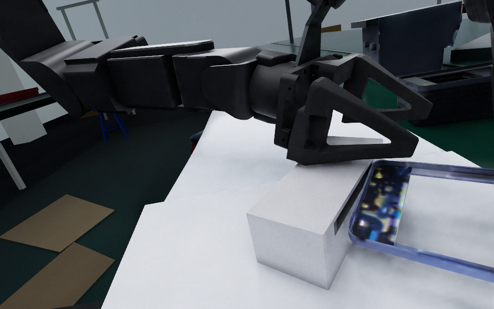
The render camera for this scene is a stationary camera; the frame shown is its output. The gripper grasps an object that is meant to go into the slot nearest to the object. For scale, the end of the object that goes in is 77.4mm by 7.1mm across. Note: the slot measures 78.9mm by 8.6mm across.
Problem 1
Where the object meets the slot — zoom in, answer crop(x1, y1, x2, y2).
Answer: crop(294, 109, 494, 309)
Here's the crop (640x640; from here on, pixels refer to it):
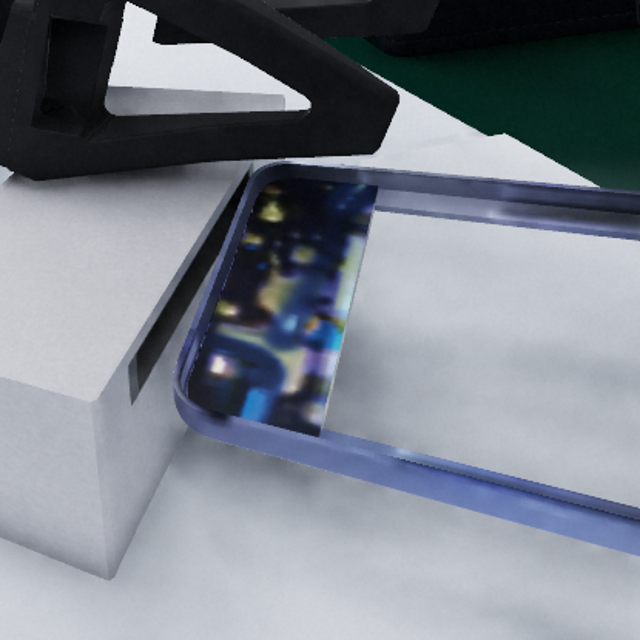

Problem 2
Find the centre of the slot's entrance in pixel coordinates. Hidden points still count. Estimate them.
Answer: [201, 265]

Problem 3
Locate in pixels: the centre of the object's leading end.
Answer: [215, 275]

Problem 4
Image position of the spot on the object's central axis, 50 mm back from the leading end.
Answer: [505, 325]

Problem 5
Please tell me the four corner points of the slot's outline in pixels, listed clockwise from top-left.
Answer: [249, 168], [249, 199], [138, 392], [135, 354]

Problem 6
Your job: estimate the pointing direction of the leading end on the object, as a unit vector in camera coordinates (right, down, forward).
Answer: [-0.80, -0.09, 0.59]

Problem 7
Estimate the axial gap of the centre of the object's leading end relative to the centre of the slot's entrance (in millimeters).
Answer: 3.0 mm

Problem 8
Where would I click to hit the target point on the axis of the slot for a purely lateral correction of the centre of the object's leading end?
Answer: [215, 267]

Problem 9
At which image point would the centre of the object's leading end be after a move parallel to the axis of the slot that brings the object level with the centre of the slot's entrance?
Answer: [200, 273]

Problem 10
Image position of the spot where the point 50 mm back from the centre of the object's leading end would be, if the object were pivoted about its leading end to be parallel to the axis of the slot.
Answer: [505, 326]

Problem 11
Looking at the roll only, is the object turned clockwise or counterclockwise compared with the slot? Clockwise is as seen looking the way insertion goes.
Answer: counterclockwise

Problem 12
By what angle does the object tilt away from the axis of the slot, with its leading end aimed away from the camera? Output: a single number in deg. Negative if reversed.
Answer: -1

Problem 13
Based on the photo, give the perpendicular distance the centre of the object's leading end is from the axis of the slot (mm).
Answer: 1.7 mm
